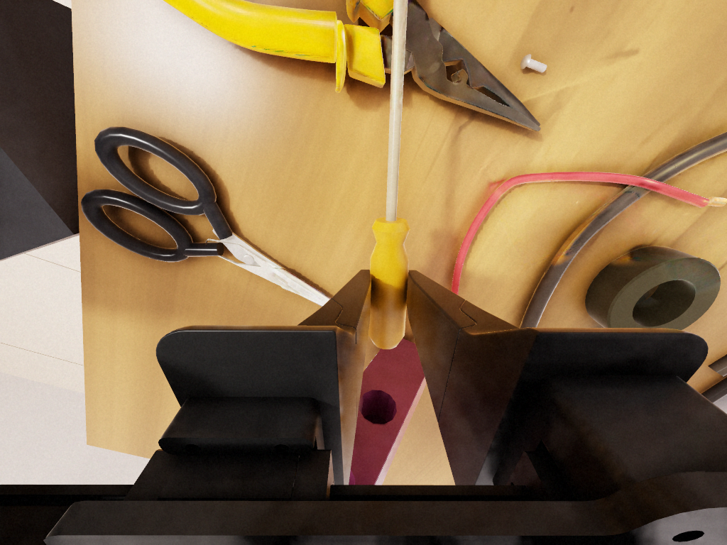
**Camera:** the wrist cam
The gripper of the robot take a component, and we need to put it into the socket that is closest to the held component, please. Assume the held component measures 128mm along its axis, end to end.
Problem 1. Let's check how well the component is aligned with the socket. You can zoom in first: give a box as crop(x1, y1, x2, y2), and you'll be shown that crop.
crop(260, 150, 540, 430)
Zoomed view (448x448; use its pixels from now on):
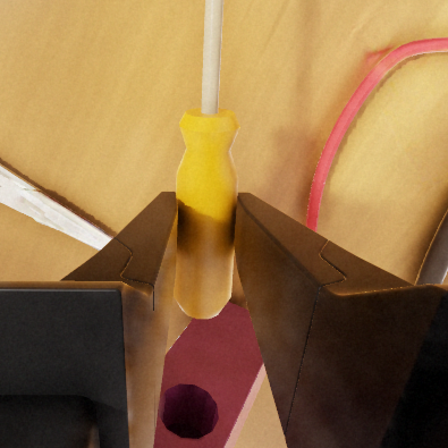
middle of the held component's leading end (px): (201, 308)
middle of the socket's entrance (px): (188, 409)
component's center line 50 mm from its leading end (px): (208, 144)
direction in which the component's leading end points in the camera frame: [0.00, 0.92, 0.39]
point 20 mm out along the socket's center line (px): (196, 364)
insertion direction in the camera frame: [-0.09, 0.89, 0.45]
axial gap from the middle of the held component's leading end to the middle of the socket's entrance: 34.3 mm
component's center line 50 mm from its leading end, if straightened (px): (226, 149)
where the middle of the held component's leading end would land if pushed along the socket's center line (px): (188, 388)
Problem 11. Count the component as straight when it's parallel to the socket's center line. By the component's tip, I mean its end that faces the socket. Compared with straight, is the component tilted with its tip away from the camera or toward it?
It's tilted with its tip toward the camera.
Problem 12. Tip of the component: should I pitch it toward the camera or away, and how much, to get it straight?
Away, 2.5°
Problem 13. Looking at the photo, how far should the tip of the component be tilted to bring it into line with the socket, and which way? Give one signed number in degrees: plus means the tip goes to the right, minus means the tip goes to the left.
-5.4°
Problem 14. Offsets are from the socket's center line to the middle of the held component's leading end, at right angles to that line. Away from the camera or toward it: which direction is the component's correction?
Toward the camera.
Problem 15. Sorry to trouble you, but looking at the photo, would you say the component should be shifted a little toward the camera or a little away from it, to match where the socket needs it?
toward
